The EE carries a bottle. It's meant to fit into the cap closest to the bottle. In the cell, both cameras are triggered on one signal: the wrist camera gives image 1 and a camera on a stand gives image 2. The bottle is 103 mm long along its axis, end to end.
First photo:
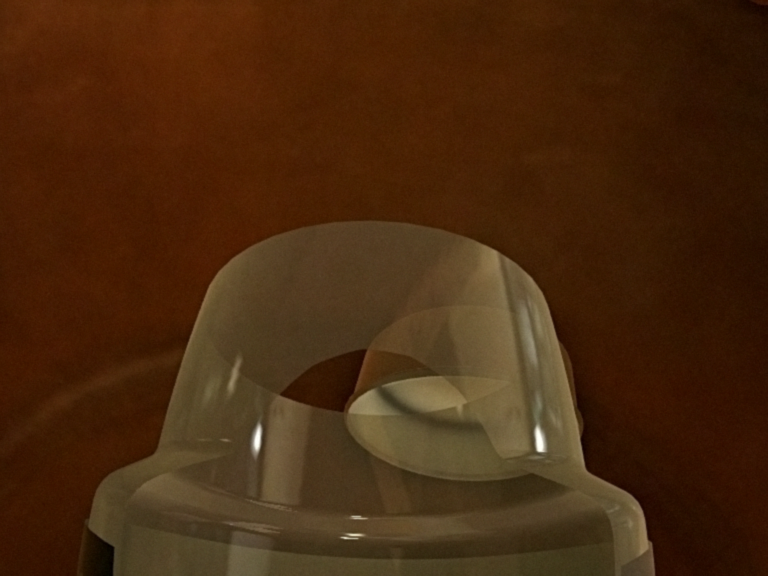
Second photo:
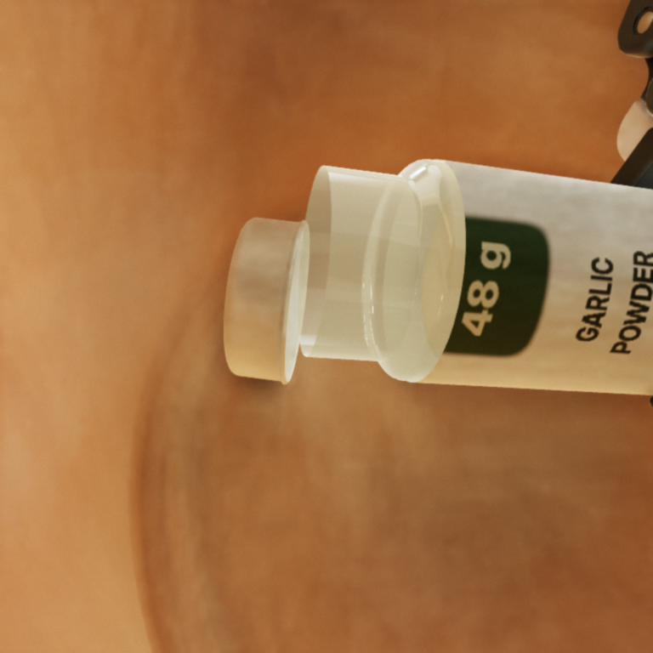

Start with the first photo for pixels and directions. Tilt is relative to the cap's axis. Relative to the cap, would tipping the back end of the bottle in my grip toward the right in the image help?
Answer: No

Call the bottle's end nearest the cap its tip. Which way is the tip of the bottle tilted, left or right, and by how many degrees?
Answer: Left, 10.2 degrees

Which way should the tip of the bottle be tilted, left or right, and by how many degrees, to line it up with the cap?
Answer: Right, 10.2 degrees

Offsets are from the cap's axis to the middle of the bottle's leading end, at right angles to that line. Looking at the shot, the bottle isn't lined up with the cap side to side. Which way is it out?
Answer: Left

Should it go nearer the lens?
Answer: No

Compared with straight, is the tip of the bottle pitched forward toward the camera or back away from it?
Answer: The tip is pitched forward toward the camera.
